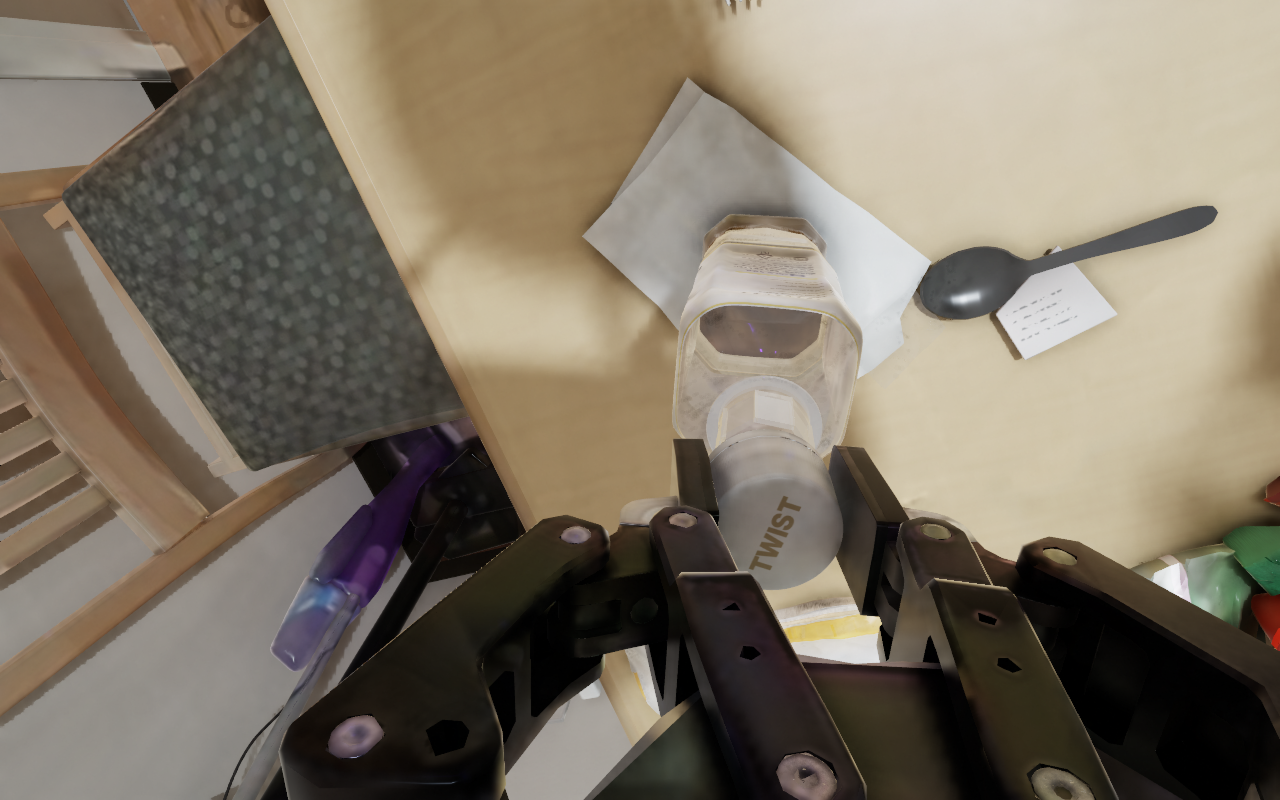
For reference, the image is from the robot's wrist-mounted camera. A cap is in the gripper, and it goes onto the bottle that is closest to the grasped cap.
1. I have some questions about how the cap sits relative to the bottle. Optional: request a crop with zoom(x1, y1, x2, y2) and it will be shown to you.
zoom(640, 320, 880, 560)
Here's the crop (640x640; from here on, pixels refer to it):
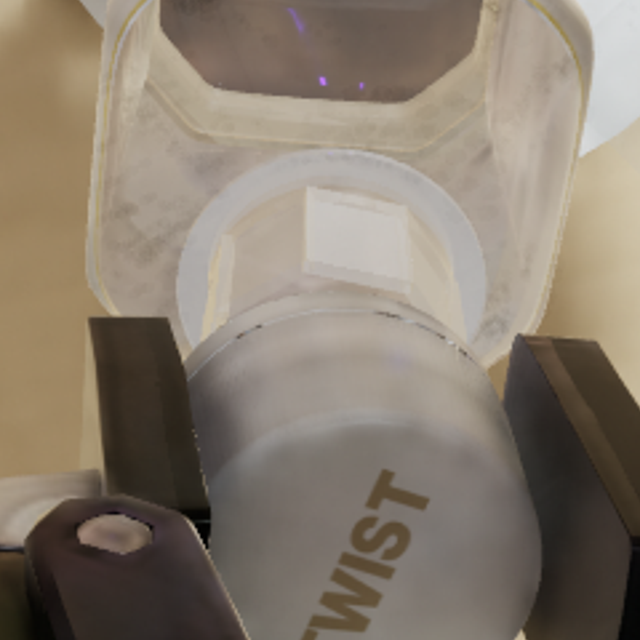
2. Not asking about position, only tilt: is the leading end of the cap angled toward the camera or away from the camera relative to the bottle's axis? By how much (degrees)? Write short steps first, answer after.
Leading end at (326, 449)
20 mm back along its center line: (360, 567)
If it were straight, that would be at (327, 576)
The difference has a component of 7.7 px toward the camera
At about 10.28 px/mm, that's 7.7 / 10.28 = 0.7 mm
Its back end leans asin(0.7 / 20) = 2° that way, so its leading end points away from the camera
Final answer: Away, 2°
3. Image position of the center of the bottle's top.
(328, 383)
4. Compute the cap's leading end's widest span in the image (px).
354 px
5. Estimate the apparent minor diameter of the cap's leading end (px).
304 px
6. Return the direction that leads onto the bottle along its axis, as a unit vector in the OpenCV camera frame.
[0.15, -0.40, 0.90]
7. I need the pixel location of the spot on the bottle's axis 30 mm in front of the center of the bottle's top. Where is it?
(330, 559)
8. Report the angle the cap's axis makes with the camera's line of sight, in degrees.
30°
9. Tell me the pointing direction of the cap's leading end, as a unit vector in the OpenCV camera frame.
[0.02, -0.36, 0.93]
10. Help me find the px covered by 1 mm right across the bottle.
10.4
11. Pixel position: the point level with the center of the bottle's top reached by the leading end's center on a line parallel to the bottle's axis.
(325, 385)
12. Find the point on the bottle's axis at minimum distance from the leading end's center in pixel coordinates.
(329, 448)
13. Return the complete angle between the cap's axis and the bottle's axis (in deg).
8°
